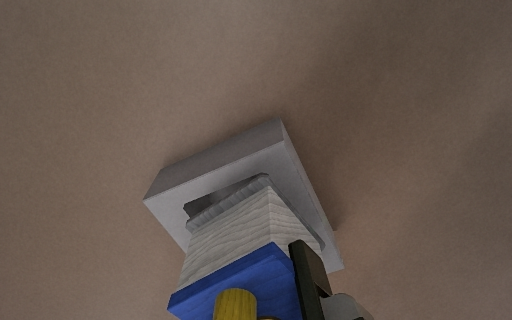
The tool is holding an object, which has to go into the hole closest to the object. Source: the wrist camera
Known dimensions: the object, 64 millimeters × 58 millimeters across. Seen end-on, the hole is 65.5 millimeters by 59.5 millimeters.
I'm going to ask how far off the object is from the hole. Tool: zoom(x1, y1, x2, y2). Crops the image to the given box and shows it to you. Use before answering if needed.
zoom(100, 10, 410, 320)
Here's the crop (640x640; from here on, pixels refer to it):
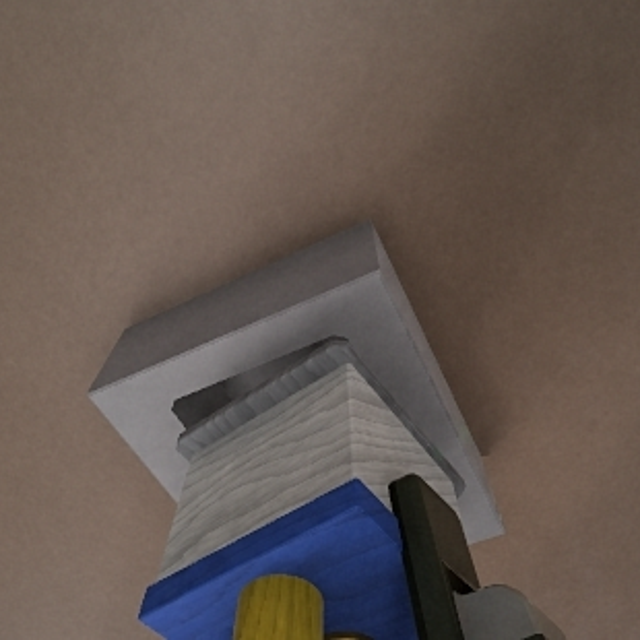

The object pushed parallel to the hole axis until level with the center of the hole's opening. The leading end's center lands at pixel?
[323, 423]

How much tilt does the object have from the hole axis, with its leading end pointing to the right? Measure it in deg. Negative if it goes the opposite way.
0

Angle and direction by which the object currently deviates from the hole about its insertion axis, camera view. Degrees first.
11° counterclockwise

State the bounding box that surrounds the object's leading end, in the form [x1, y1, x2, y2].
[172, 332, 467, 560]

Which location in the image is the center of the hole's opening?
[301, 445]

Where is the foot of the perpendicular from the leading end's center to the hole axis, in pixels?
[299, 483]

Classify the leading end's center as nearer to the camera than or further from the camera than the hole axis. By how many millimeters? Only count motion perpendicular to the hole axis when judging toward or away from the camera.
Nearer, 9.1 mm

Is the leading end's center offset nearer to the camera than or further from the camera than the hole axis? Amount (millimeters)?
Nearer, 9.1 mm

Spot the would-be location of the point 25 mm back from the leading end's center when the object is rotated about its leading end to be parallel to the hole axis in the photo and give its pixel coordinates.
[323, 531]

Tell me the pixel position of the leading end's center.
[323, 460]
